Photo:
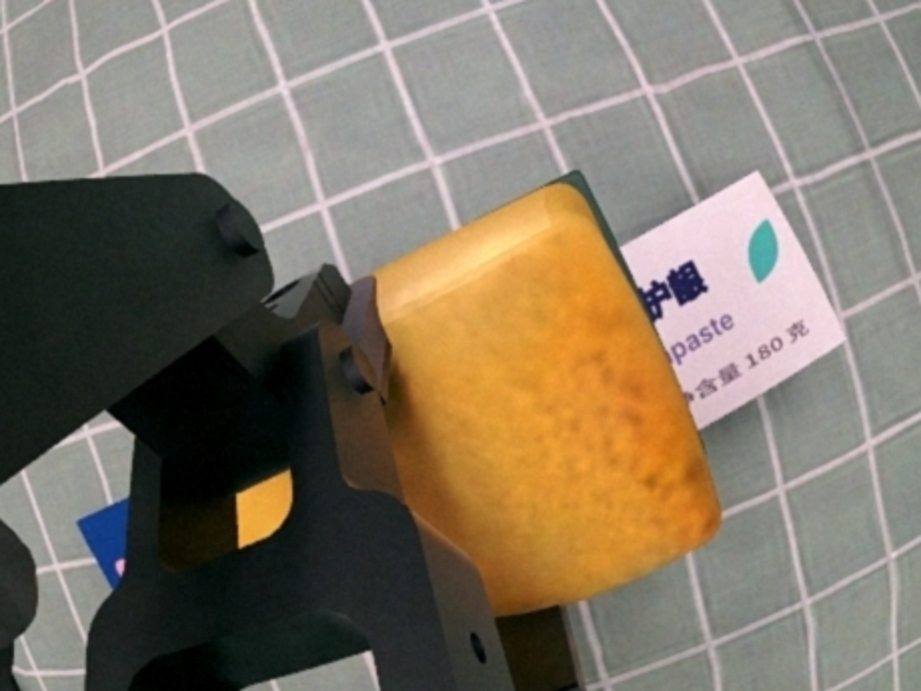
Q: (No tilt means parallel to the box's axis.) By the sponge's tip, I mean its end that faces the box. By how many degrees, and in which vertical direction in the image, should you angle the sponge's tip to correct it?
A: 27° down
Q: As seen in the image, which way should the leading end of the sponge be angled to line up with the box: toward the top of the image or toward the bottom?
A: bottom
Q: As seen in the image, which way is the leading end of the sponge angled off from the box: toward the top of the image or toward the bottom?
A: top
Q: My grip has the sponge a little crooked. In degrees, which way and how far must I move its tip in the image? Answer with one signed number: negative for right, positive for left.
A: 5°
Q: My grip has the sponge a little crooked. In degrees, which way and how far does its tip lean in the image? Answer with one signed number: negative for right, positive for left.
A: -5°
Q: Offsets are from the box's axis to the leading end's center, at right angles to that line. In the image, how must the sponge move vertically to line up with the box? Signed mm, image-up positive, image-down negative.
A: -14.4 mm
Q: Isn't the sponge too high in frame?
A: Yes
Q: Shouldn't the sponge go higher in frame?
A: No
